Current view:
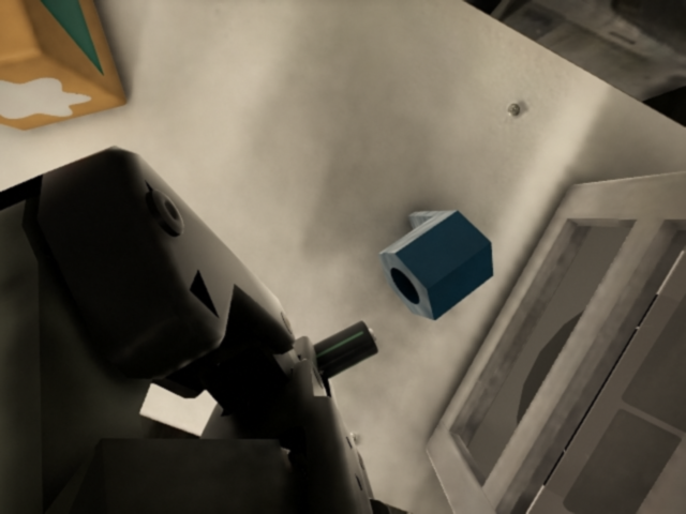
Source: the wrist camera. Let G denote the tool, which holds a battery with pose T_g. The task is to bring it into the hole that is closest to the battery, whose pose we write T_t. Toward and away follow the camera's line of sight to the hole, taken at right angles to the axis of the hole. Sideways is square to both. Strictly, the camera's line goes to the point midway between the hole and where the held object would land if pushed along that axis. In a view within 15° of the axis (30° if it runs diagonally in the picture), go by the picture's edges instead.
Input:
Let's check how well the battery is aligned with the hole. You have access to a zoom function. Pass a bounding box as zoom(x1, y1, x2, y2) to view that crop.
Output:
zoom(300, 210, 520, 430)
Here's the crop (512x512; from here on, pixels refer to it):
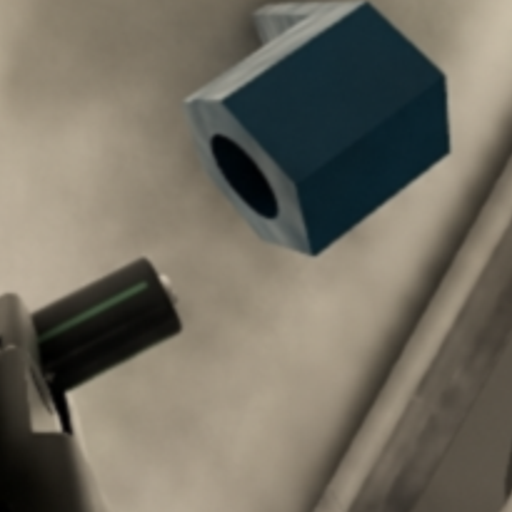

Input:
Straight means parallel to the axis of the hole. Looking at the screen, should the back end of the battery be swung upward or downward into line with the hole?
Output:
downward

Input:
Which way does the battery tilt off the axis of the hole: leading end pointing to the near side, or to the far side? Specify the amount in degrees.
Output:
8 degrees to the near side

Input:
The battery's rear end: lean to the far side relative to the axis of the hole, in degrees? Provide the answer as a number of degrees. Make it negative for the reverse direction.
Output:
8

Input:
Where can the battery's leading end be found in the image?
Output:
(171, 287)

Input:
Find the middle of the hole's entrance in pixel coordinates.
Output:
(243, 176)

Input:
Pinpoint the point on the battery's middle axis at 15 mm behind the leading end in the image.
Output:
(91, 328)

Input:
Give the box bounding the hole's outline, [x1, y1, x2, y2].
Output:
[210, 134, 278, 219]

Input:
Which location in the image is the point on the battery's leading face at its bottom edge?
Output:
(190, 324)

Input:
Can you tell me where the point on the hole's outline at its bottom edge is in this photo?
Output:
(275, 218)

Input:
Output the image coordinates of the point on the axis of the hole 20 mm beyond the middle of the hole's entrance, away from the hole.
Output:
(153, 241)

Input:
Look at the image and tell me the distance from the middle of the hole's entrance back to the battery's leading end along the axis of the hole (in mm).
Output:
22.1

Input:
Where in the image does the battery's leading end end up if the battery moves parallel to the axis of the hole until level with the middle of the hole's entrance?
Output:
(271, 214)
